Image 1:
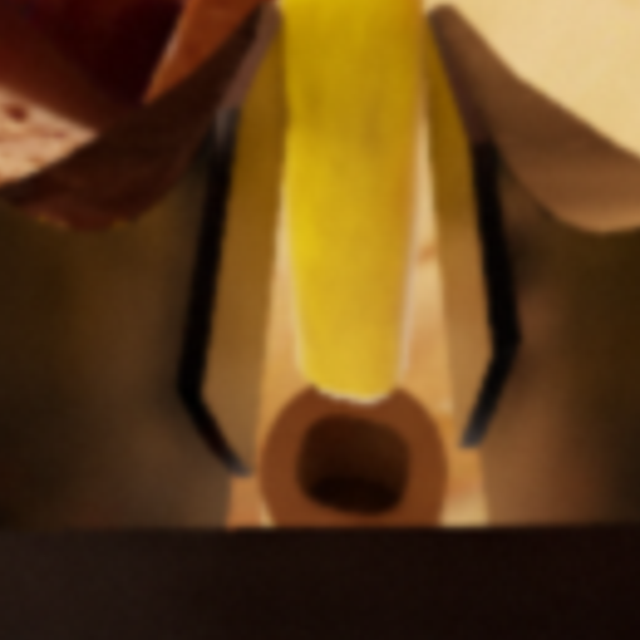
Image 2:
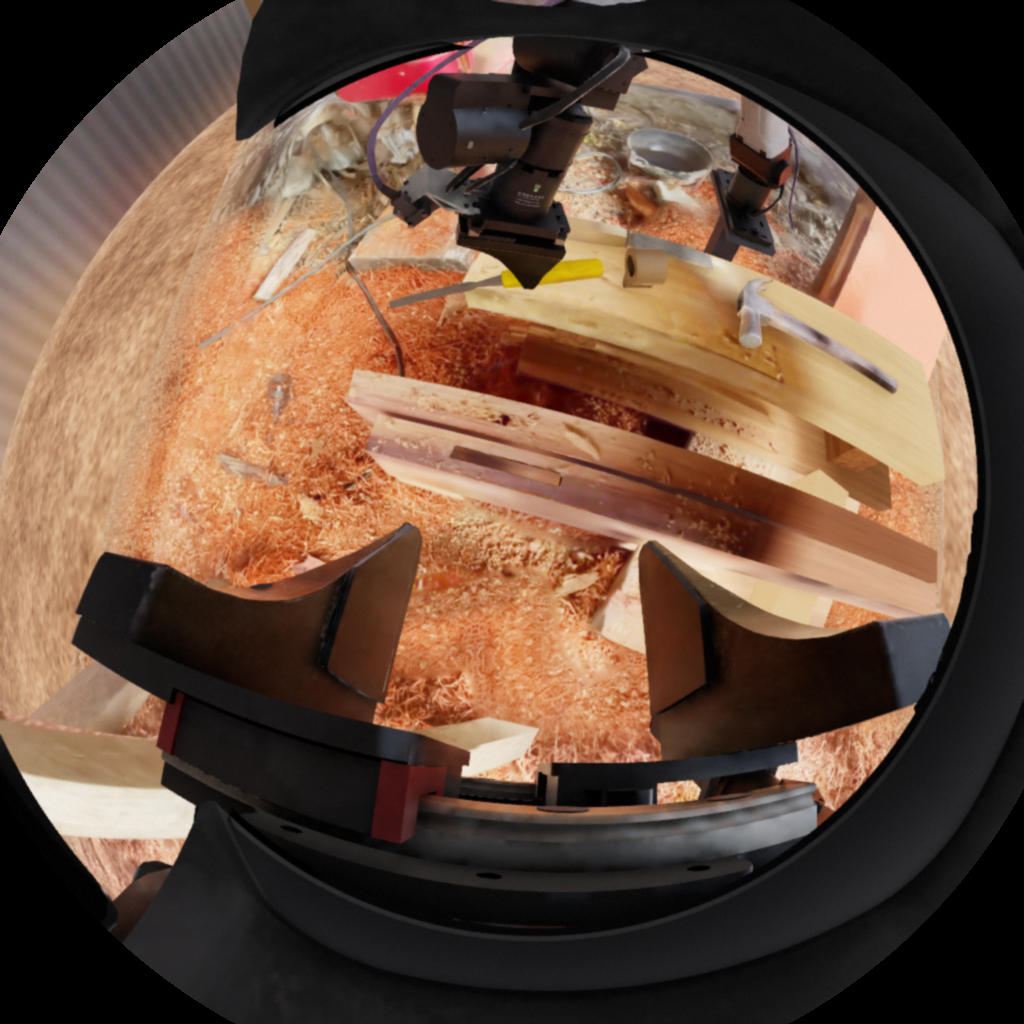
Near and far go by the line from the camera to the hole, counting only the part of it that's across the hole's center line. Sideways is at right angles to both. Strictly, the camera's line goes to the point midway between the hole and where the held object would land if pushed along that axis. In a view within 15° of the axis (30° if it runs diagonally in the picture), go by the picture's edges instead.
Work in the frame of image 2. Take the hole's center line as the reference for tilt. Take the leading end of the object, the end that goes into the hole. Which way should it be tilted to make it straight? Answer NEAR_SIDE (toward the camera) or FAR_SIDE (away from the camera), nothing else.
FAR_SIDE

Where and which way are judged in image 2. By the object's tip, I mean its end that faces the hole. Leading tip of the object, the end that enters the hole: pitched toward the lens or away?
Toward the lens

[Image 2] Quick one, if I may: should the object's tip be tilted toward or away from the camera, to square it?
Away

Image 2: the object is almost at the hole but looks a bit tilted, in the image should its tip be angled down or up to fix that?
its tip should be angled down.

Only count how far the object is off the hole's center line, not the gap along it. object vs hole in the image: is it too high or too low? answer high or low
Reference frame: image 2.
low

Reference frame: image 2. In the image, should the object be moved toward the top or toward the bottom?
Top

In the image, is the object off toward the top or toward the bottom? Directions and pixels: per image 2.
Bottom
